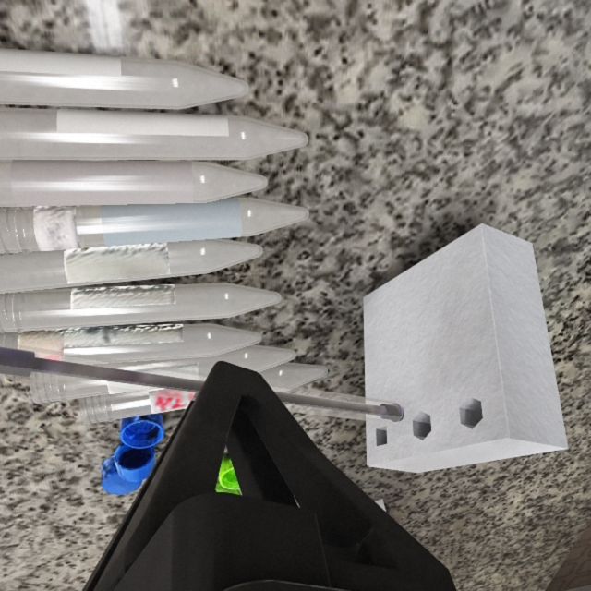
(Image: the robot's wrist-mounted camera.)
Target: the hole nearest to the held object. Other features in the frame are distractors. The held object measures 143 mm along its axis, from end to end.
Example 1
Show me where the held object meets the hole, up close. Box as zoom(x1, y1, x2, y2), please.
zoom(320, 300, 480, 460)
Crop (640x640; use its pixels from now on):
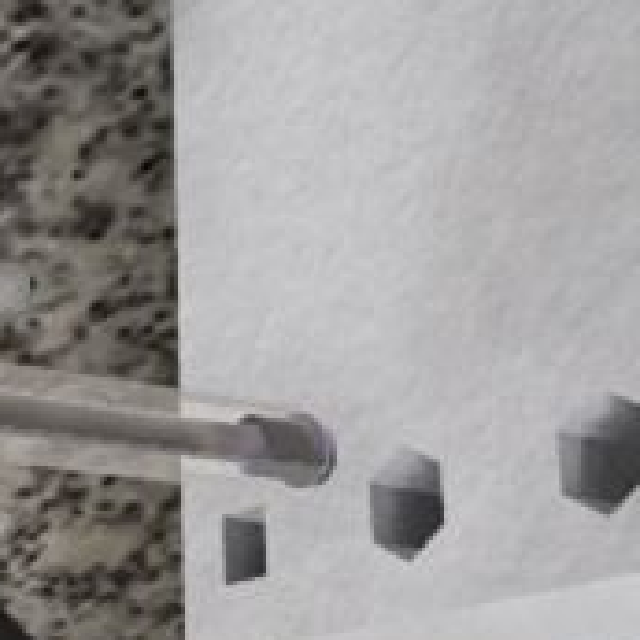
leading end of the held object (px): (313, 453)
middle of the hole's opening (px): (405, 502)
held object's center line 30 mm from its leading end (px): (64, 420)
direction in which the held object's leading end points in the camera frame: [0.79, 0.21, 0.57]
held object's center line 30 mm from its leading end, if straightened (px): (31, 402)
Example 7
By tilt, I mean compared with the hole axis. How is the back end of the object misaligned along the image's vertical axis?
Tilted down
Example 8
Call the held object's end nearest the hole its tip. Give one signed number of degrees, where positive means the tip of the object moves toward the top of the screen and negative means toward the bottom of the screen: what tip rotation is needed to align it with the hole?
-2
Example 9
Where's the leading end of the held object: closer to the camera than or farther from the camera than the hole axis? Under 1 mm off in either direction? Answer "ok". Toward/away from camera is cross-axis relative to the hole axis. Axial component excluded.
closer
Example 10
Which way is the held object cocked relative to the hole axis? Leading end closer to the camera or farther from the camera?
farther
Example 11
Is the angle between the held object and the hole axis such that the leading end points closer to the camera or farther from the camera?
farther
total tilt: 10°
